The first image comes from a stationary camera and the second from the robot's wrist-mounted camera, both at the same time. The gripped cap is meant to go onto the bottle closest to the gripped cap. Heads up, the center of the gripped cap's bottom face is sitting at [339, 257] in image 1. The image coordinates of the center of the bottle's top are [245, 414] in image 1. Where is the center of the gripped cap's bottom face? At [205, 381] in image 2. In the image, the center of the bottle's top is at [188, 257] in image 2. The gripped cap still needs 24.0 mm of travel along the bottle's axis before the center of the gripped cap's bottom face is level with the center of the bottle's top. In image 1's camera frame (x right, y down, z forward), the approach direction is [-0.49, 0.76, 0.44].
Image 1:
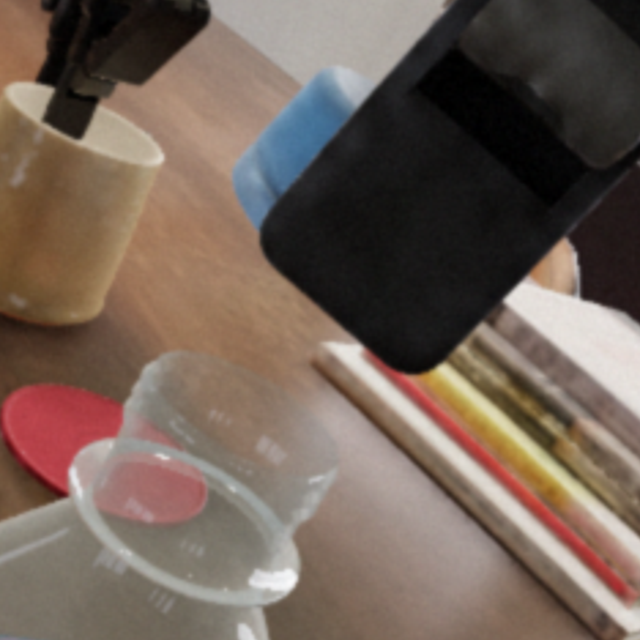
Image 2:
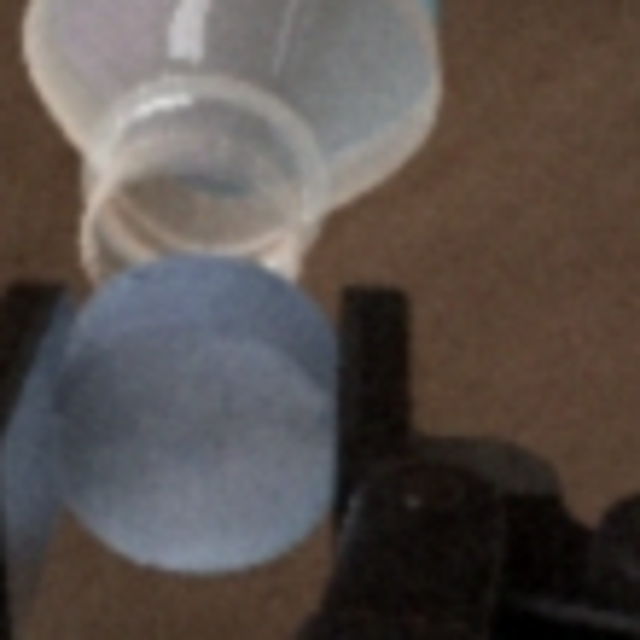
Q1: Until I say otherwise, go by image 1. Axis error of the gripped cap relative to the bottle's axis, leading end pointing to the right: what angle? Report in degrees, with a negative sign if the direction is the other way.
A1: -12
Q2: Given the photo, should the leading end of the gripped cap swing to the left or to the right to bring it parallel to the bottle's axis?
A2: Right
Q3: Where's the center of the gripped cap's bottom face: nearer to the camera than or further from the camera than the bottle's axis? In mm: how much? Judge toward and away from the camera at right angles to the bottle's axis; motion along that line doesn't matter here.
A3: Nearer, 4.8 mm
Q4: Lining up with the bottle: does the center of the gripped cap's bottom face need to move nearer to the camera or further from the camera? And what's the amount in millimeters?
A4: Further, 4.8 mm
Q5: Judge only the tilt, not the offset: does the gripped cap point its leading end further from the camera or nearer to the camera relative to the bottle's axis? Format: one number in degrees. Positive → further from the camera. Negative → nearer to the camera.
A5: +3
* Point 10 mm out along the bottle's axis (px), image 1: [284, 346]
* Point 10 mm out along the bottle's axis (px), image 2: [178, 306]
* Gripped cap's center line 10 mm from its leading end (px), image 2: [197, 426]
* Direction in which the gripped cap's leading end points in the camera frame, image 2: [-0.02, -0.19, 0.98]
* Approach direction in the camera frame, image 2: [0.02, -0.39, 0.92]
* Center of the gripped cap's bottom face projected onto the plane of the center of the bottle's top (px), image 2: [228, 256]
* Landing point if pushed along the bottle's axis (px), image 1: [239, 429]
